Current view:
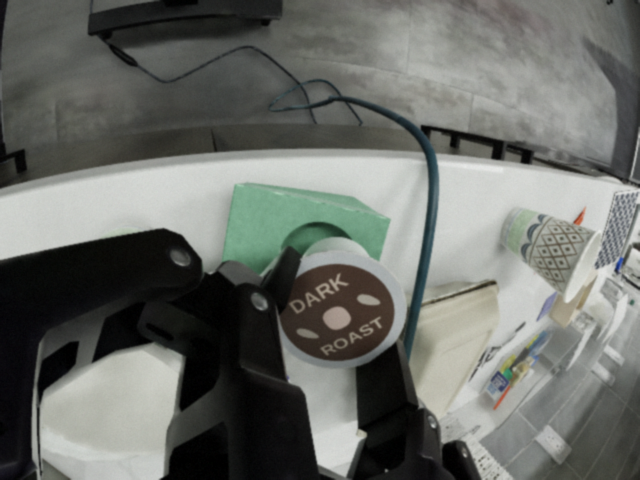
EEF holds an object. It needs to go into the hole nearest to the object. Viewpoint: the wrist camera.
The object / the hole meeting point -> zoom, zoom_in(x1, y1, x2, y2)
zoom_in(260, 180, 440, 360)
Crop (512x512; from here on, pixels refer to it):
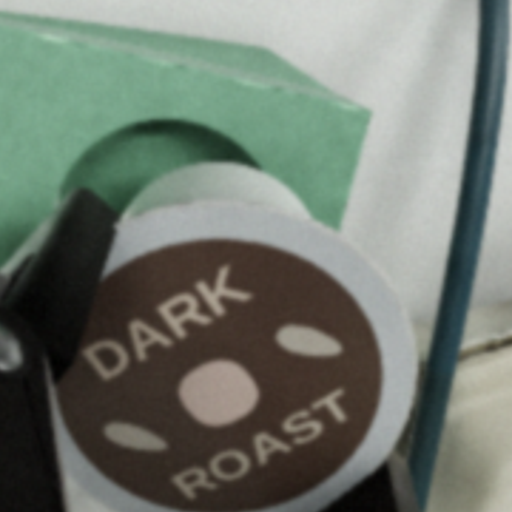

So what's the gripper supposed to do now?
Tilt the object's tail end 6.0° right and 3.3° closer to the camera, pivoting on its leading end. Move the object 7.9 mm left and 4.5 mm closer to the camera. Then push it straight in.
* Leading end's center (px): (216, 260)
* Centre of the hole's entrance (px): (165, 231)
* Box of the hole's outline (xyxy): [52, 119, 278, 334]
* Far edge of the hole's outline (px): (188, 333)
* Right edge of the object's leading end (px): (319, 241)
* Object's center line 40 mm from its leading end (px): (217, 375)
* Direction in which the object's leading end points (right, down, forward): [0.05, -0.28, 0.96]
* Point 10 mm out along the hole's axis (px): (167, 246)
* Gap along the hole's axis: 9.9 mm
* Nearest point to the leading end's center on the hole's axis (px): (167, 246)
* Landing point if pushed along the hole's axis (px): (211, 244)
